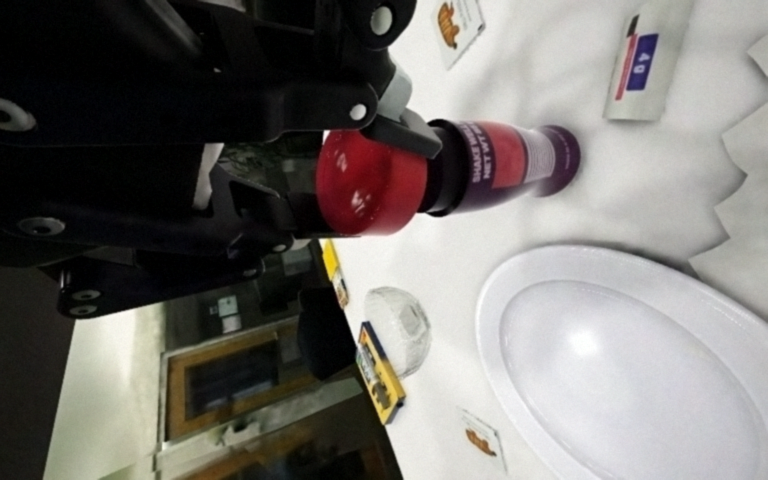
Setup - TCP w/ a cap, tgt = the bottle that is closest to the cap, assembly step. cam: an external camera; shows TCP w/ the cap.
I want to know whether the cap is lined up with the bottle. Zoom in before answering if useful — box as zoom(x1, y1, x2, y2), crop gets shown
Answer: zoom(300, 100, 490, 290)
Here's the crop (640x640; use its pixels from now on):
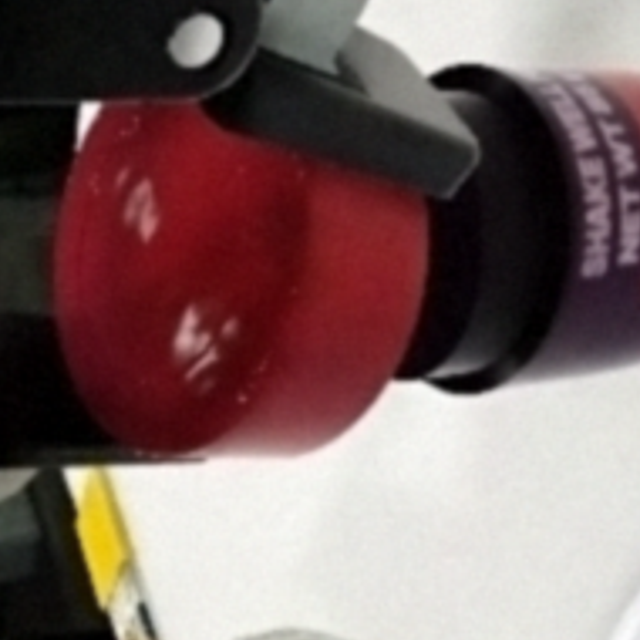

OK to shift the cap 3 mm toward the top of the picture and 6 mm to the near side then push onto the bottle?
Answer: Not yet. That move goes the wrong way. Swing the cap's back end 12.4 deg toward the bottom of the picture and 17.0 deg to the far side, pivoting on its leading end. Move the cap 3 mm toward the top of the picture and 6 mm to the far side. Then push it straight on.
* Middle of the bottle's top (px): (390, 242)
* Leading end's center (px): (278, 275)
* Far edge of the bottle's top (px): (319, 250)
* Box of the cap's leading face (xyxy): [165, 81, 430, 459]
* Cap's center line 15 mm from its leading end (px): (191, 256)
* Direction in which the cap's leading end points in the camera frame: [0.71, -0.01, 0.71]
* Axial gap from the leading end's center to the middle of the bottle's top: 23 mm
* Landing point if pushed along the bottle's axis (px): (414, 262)
